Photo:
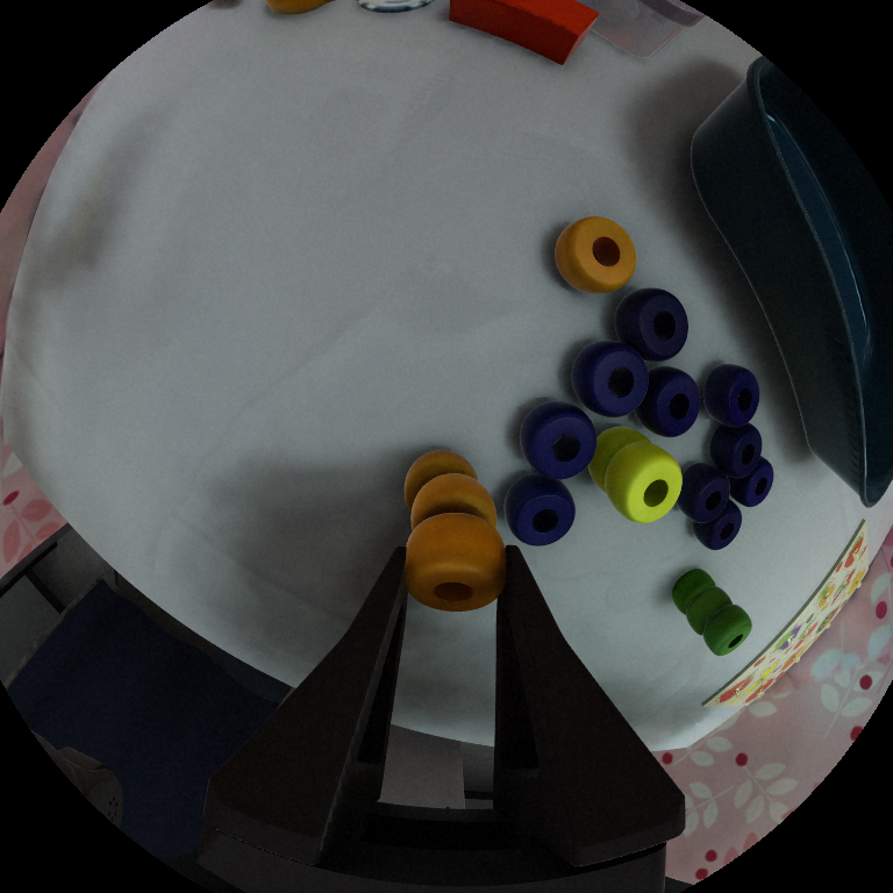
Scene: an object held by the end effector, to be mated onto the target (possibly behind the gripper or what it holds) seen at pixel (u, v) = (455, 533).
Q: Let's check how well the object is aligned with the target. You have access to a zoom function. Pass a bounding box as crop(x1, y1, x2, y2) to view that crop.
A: crop(340, 440, 540, 640)
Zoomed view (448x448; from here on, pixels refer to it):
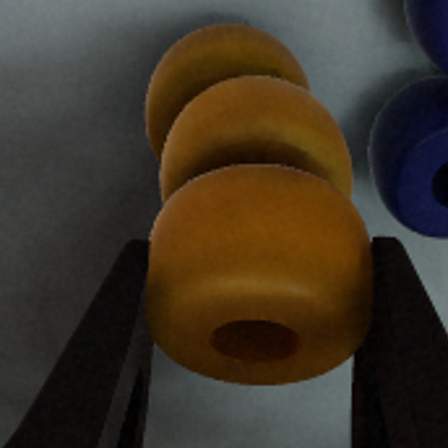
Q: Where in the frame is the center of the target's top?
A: x=258, y=209
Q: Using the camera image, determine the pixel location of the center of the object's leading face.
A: x=261, y=222
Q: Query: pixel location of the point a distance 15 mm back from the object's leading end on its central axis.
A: x=256, y=318
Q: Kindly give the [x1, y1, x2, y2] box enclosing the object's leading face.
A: [164, 156, 359, 277]
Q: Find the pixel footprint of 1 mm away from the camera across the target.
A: 5.8
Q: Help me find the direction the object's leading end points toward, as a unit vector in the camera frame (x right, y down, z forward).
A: [0.06, -0.59, 0.80]
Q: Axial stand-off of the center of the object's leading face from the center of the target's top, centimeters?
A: 0.63 cm
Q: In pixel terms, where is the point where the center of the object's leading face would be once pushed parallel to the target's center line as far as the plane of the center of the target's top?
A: x=259, y=196
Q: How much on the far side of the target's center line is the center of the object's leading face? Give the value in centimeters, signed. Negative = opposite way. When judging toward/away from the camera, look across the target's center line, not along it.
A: -0.22
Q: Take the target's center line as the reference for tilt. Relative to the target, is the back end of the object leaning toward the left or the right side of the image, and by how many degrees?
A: Toward the left side, 6 degrees
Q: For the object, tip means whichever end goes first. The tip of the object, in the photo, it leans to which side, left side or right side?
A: right
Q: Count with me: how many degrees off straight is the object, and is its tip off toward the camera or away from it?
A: 16 degrees, toward the camera.
